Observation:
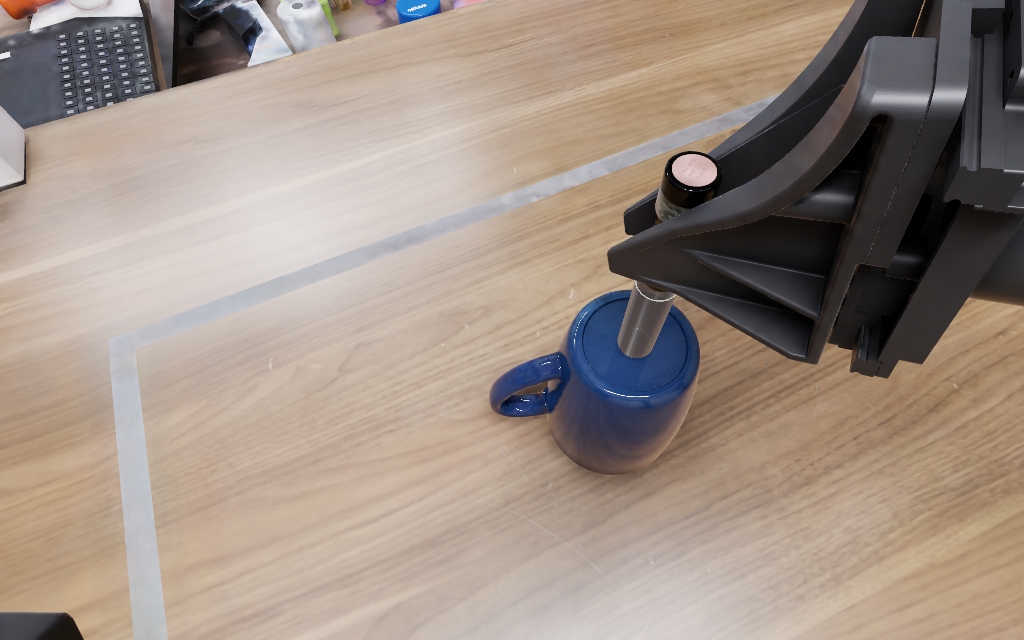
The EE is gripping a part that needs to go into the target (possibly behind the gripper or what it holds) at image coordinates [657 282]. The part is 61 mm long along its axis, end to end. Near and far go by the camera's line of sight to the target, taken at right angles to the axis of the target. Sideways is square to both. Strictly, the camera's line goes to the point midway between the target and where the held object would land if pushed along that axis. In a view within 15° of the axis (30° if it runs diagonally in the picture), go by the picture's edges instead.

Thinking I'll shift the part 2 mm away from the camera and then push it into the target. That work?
Yes. It's already straight, so go ahead.
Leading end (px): [660, 276]
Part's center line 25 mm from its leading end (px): [672, 239]
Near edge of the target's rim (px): [651, 298]
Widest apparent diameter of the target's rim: 43 px
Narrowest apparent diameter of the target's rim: 34 px
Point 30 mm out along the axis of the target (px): [673, 239]
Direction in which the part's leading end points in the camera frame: [0.05, 0.50, 0.86]
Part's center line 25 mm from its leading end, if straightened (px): [674, 240]
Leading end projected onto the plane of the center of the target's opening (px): [657, 286]
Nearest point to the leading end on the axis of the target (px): [661, 272]
